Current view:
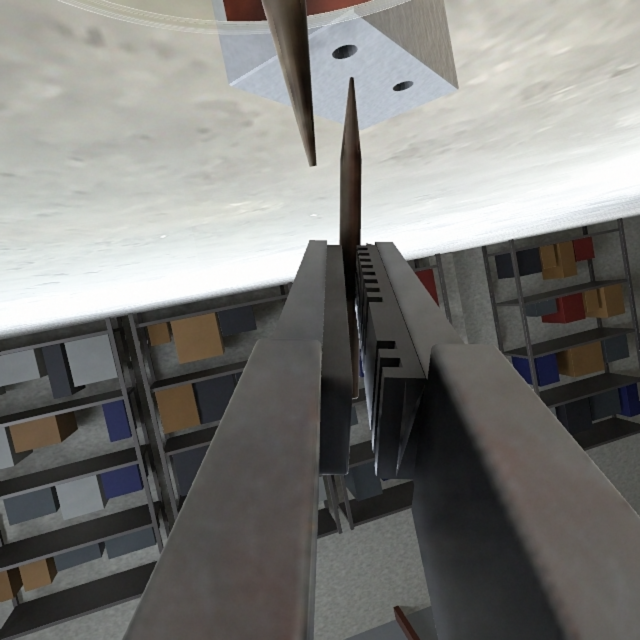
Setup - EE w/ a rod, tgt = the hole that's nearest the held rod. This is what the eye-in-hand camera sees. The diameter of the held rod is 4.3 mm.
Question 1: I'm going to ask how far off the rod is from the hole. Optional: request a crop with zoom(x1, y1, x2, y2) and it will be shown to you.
zoom(240, 0, 510, 270)
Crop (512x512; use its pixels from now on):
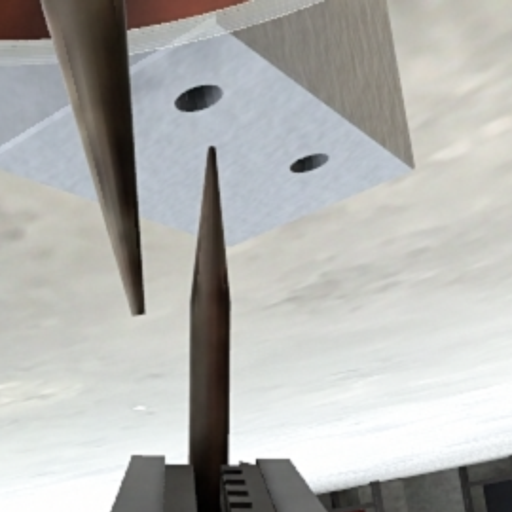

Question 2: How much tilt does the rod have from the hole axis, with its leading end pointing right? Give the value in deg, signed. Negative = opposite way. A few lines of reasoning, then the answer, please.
Leading end at (211, 147)
30 mm back along its center line: (208, 434)
If it were straight, that would be at (264, 428)
The difference has a component of 55.5 px left
At about 9.31 px/mm, that's 55.5 / 9.31 = 6.0 mm
Its back end leans asin(6.0 / 30) = 12° that way, so its leading end points right
Answer: 12

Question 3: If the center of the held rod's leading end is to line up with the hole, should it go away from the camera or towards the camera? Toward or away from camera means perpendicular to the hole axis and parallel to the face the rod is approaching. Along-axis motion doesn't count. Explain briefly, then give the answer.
Leading end at (211, 147), hole at (198, 98)
Gap along the axis ≈ 6.8 mm
Pushed straight in, it lands at (199, 82)
Its miss has a component of 15.5 px towards the camera
Scale that way ≈ 4.61 px/mm
Offset = 15.5 / 4.61 = 3.4 mm
Answer: Away

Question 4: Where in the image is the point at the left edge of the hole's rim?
(174, 105)

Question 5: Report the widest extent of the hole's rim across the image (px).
50

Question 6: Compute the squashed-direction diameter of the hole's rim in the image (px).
24

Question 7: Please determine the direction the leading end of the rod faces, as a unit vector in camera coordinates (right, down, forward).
[0.01, -1.00, -0.07]

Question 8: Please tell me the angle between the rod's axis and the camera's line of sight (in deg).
66

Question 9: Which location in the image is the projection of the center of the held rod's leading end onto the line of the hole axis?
(210, 161)
